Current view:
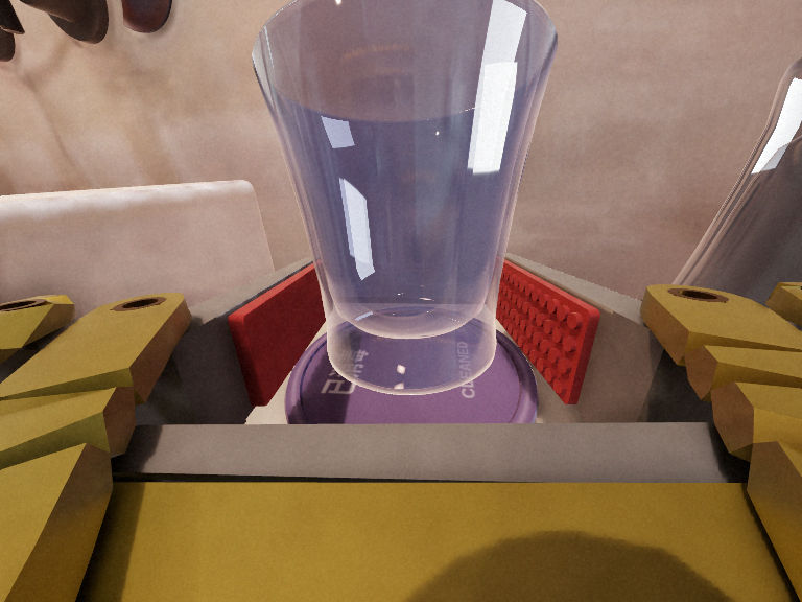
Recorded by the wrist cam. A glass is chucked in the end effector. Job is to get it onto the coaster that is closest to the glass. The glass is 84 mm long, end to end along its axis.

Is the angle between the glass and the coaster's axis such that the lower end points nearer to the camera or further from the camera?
nearer

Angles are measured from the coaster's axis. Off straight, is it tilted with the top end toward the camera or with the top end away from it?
Top away

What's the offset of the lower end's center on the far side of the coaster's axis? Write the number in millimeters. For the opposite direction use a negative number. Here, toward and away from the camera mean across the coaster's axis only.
6.0

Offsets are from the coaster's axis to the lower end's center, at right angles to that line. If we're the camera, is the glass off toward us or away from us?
away from us

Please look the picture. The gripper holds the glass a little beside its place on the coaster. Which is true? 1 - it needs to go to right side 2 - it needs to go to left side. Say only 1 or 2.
2

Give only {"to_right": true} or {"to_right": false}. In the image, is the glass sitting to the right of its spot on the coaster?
{"to_right": true}
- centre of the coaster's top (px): (408, 361)
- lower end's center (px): (410, 343)
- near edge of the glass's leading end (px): (413, 398)
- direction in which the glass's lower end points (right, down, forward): [0.04, 0.93, 0.35]
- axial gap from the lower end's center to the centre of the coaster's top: 4.2 mm
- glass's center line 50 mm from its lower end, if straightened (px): (404, 210)
